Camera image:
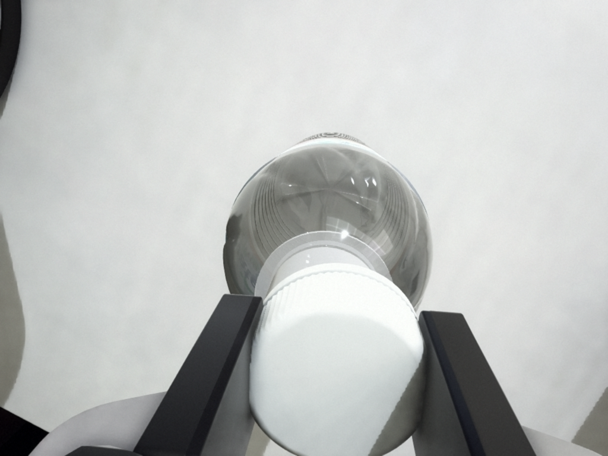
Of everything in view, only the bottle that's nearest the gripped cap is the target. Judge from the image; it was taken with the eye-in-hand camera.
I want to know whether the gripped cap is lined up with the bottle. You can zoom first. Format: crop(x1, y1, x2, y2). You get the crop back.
crop(220, 160, 510, 450)
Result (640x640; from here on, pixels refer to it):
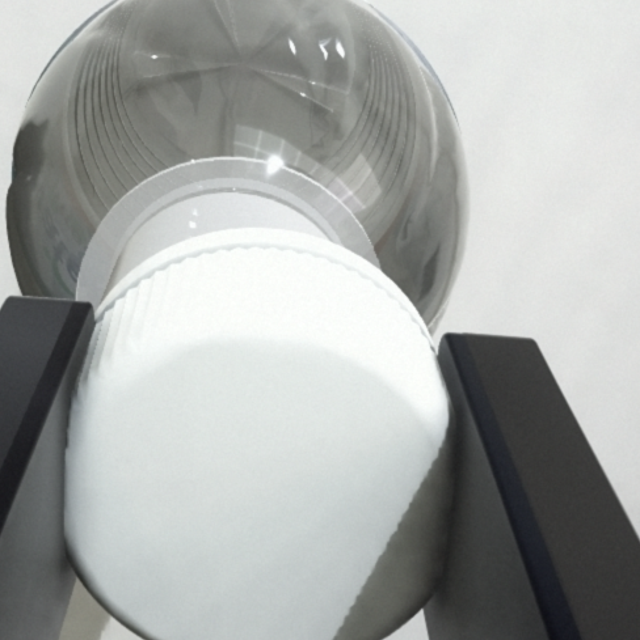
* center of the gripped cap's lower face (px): (255, 399)
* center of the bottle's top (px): (229, 311)
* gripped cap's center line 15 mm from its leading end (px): (257, 510)
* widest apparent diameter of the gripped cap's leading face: 367 px
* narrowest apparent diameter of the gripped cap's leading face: 325 px
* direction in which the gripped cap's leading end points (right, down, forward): [0.06, -0.28, 0.96]
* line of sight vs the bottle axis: 22°
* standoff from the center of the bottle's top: 20 mm
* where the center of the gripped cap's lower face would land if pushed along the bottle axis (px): (254, 306)

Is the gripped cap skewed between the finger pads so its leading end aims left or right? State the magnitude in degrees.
left, 2°

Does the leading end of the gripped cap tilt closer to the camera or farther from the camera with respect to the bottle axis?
closer

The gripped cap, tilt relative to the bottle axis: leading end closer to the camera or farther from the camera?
closer

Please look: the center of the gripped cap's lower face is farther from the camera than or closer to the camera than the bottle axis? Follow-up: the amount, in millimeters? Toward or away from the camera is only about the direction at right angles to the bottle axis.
closer, 1 mm

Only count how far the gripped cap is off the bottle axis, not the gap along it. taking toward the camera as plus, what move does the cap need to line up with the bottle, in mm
-1 mm
